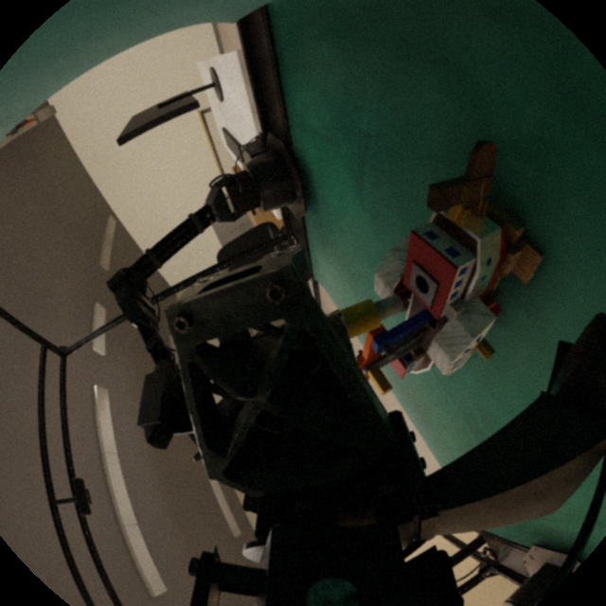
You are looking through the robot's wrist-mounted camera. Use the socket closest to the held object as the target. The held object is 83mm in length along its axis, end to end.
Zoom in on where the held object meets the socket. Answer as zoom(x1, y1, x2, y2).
zoom(330, 250, 460, 380)
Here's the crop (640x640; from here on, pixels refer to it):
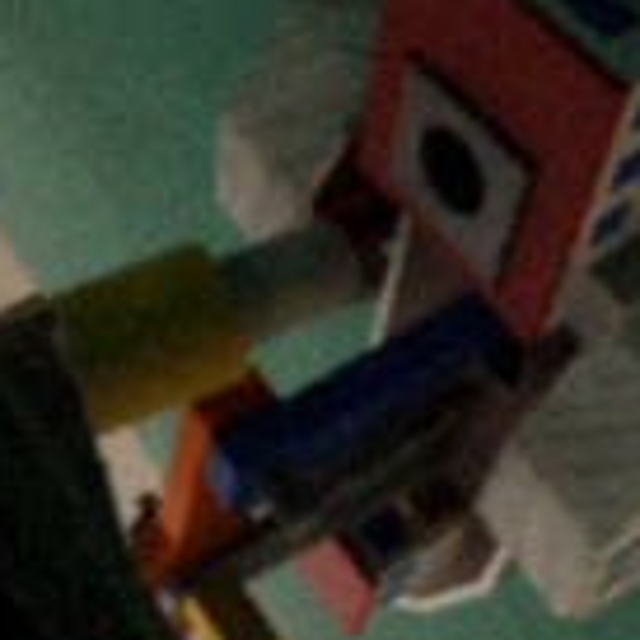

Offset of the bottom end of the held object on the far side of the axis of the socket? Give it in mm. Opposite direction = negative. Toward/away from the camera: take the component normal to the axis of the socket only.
12

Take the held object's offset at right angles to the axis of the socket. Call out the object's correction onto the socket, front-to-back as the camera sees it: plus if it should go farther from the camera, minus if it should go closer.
-12 mm

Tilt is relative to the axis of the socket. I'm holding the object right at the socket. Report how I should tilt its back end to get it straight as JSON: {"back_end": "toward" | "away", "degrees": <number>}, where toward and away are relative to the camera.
{"back_end": "toward", "degrees": 8}

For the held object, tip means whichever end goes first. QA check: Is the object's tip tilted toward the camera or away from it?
The tip is tilted 8° toward the camera.

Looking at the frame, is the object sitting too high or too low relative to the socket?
Too low

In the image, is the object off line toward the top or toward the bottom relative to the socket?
Toward the bottom

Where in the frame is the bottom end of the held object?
(342, 257)

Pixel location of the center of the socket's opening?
(451, 171)

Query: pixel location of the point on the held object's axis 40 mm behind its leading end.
(101, 356)

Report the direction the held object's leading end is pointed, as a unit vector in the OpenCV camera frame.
[0.93, -0.36, -0.02]

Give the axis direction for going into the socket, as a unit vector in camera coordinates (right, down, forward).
[0.89, -0.43, 0.14]

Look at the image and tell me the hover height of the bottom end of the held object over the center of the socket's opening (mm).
17 mm

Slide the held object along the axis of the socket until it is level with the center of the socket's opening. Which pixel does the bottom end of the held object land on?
(425, 211)
